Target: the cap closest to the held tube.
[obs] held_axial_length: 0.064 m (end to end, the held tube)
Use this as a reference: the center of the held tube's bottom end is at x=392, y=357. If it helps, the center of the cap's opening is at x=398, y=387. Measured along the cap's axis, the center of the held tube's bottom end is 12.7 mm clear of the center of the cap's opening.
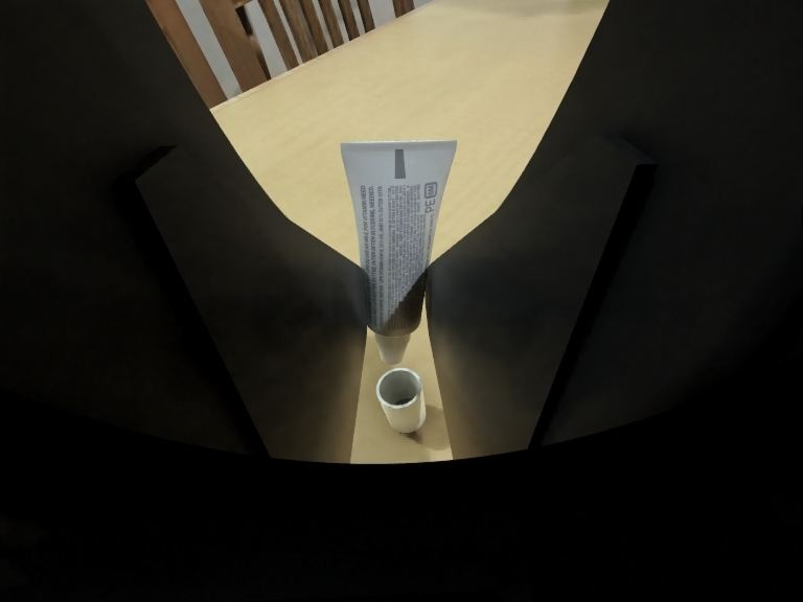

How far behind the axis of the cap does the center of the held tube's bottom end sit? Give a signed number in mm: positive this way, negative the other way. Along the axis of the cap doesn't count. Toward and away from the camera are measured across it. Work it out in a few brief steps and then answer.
Bottom at x=392, y=357, cap at x=398, y=387
Gap along the axis ≈ 12.7 mm
Pushed straight in, it lands at x=398, y=380
Its miss has a component of 6.6 px away from the viewer
Scale that way ≈ 2.62 px/mm
Offset = 6.6 / 2.62 = 2.5 mm
Answer: 2.5

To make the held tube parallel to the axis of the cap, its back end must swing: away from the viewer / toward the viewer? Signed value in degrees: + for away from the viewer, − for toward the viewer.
-6

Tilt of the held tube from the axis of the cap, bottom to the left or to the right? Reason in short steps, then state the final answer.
Bottom at x=392, y=357
50 mm back along its center line: x=397, y=204
If it were straight, that would be at x=355, y=222
The difference has a component of 46.8 px to the right
At about 4.5 px/mm, that's 46.8 / 4.5 = 10.4 mm
Its back end leans asin(10.4 / 50) = 12° that way, so its bottom points to the left
Answer: Left
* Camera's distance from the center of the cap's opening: 13.1 cm
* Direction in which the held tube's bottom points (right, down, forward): [-0.04, 0.79, 0.61]
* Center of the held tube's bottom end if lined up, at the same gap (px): x=392, y=364
